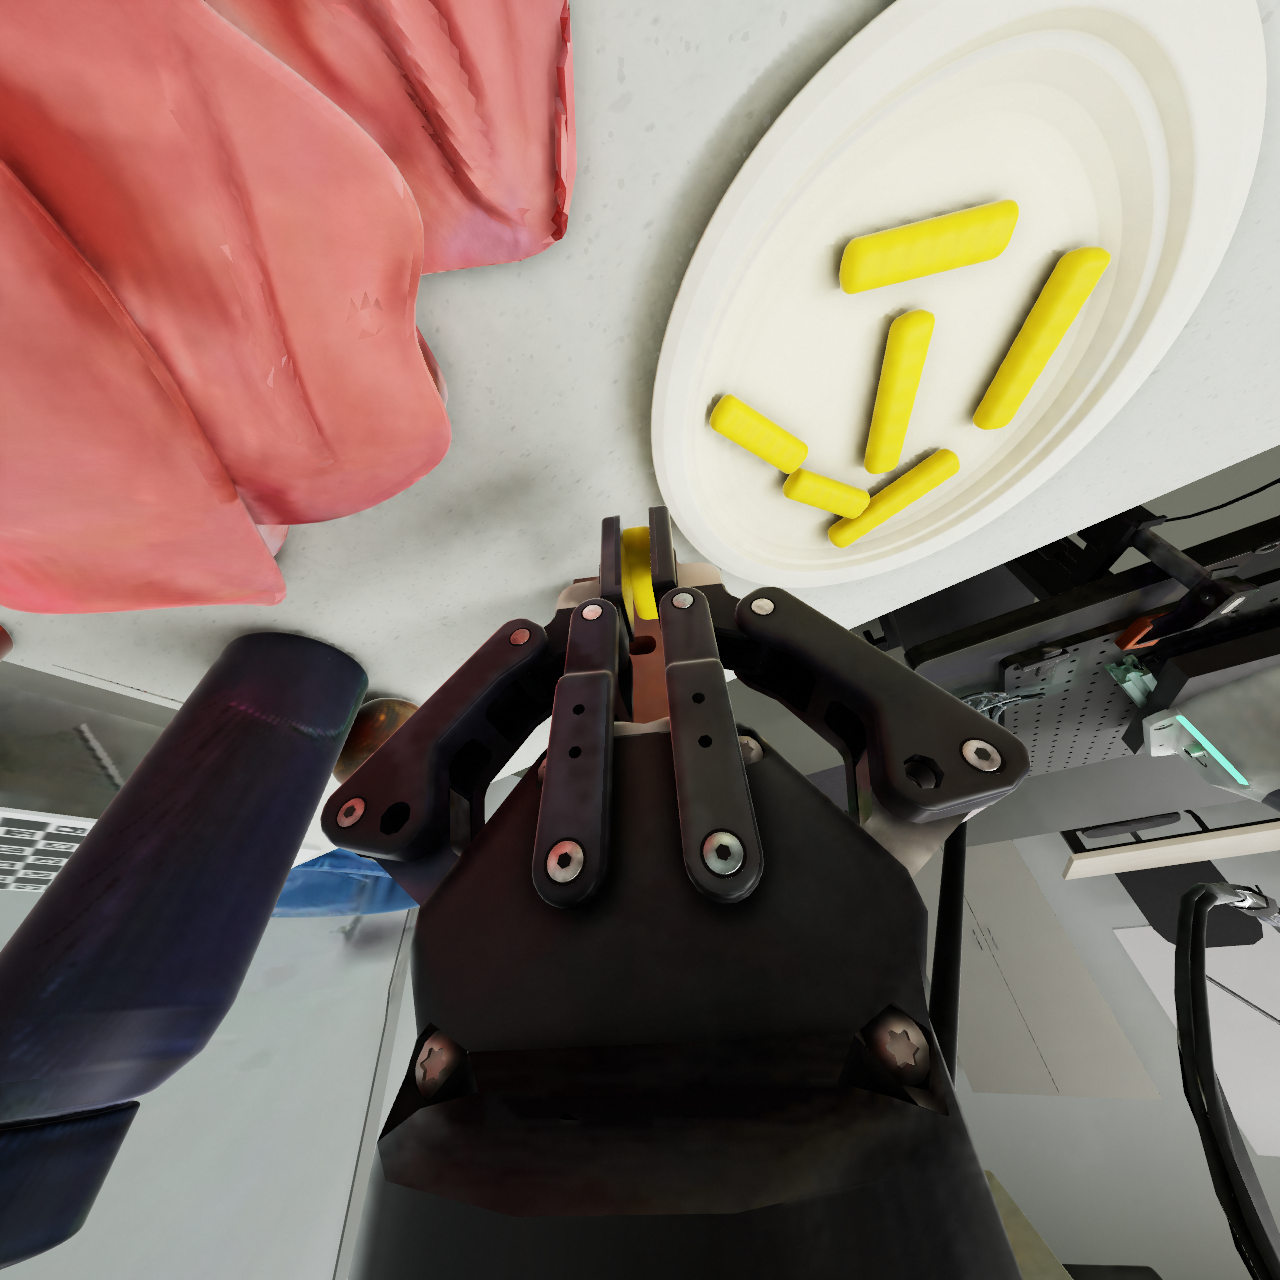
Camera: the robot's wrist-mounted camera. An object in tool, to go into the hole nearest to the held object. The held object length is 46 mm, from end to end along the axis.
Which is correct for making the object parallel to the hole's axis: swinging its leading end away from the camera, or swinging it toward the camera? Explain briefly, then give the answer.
If it were straight, the object would be seen about 43° from end-on
It's seen about 34° from end-on
Its tail end leans 43 - 34 = 9° toward the camera, so its leading end points away from the camera
Answer: toward
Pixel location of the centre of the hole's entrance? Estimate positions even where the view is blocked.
x=641, y=645
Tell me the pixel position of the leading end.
x=652, y=612
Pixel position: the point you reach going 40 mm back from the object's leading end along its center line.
x=638, y=545
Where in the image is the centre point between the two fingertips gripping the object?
x=637, y=537
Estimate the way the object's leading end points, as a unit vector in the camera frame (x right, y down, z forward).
[0.14, 0.50, 0.86]
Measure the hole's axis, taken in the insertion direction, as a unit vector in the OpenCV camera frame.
[0.15, 0.62, 0.77]
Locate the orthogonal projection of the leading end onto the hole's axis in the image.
x=635, y=619
